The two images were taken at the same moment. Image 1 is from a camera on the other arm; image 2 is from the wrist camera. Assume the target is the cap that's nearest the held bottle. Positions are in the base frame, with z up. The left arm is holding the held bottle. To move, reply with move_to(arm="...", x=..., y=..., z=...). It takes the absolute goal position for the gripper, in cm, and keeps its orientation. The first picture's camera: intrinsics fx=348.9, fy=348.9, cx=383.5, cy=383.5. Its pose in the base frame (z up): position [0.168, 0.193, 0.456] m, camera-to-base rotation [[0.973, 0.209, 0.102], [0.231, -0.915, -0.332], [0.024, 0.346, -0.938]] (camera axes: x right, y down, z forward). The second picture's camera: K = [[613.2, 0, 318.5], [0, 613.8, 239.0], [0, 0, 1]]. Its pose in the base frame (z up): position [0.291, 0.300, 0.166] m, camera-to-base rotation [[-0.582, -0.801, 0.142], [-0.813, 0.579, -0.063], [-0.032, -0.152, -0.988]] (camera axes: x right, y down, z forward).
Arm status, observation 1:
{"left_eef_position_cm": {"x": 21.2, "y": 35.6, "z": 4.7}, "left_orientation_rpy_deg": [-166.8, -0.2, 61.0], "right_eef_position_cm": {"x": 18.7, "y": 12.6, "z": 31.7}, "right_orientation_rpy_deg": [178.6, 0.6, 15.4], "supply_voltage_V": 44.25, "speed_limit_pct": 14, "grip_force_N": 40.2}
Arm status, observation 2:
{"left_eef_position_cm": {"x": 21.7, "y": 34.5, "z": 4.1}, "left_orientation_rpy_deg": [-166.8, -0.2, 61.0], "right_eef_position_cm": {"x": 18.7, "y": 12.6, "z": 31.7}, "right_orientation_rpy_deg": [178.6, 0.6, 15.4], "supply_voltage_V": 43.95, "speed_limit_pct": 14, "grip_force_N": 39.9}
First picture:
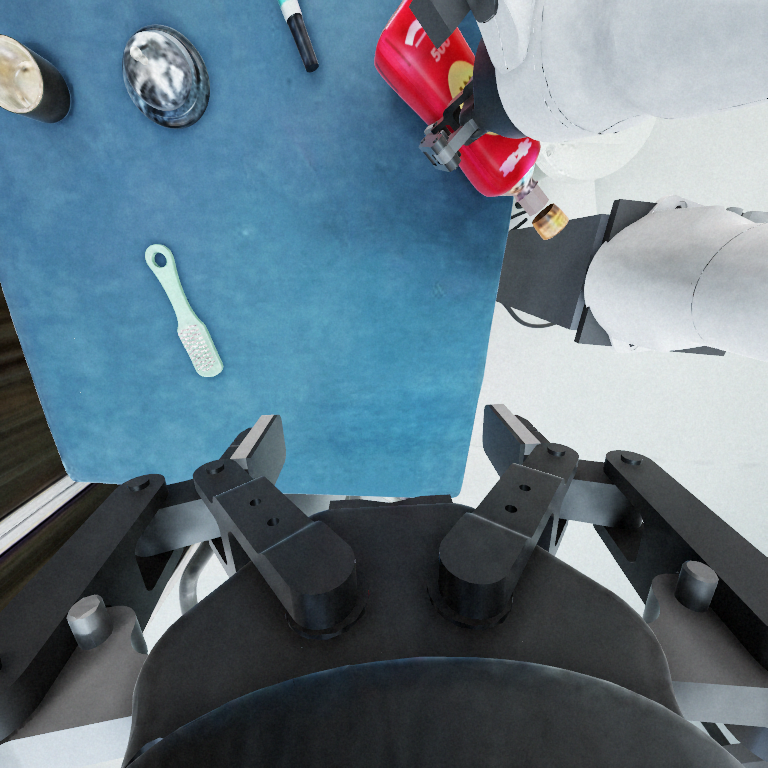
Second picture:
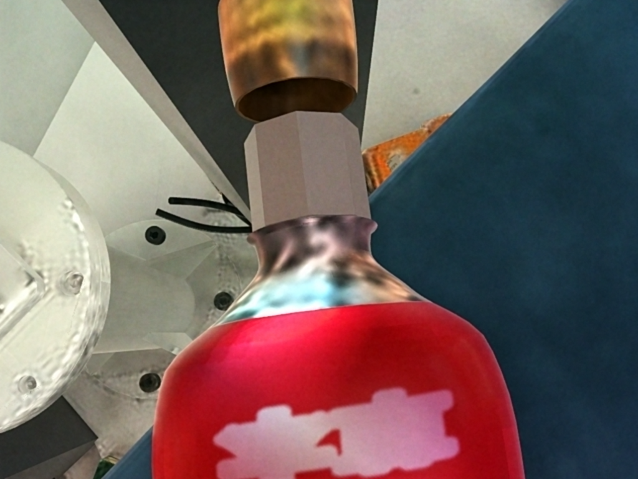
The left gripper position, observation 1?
{"x": 21.2, "y": 35.6, "z": 4.7}
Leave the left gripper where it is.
move_to(arm="left", x=21.7, y=34.5, z=4.1)
